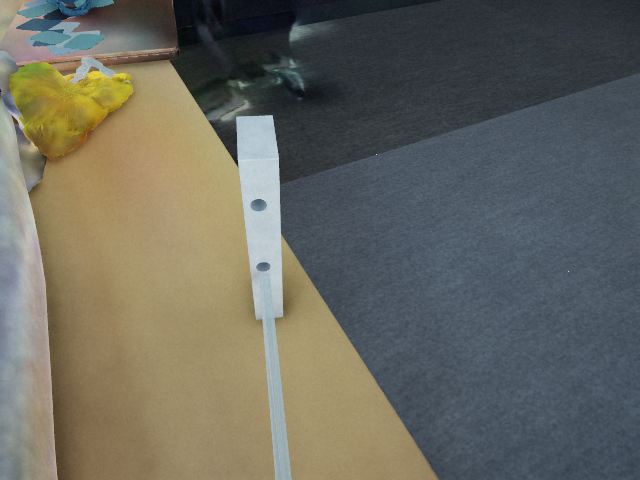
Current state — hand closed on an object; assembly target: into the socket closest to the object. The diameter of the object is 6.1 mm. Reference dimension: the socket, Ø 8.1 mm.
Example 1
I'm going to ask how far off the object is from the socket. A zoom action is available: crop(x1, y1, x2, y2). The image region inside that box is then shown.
crop(210, 240, 310, 340)
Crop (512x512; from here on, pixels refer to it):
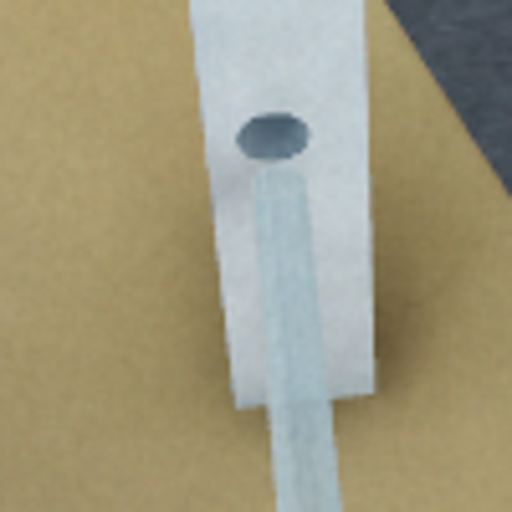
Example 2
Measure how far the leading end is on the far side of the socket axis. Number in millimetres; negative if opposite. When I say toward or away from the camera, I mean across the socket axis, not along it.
+3.6
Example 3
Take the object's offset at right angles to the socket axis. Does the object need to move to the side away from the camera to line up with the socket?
No
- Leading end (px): [278, 183]
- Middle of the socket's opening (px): [273, 137]
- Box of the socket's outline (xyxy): [235, 113, 310, 161]
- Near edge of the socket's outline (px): [271, 113]
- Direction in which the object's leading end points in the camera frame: [-0.16, -0.70, 0.69]
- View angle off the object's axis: 50 degrees
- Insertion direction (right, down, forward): [-0.15, -0.72, 0.68]
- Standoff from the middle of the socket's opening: 3.6 mm
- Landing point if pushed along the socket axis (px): [276, 158]
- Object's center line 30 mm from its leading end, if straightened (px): [297, 415]
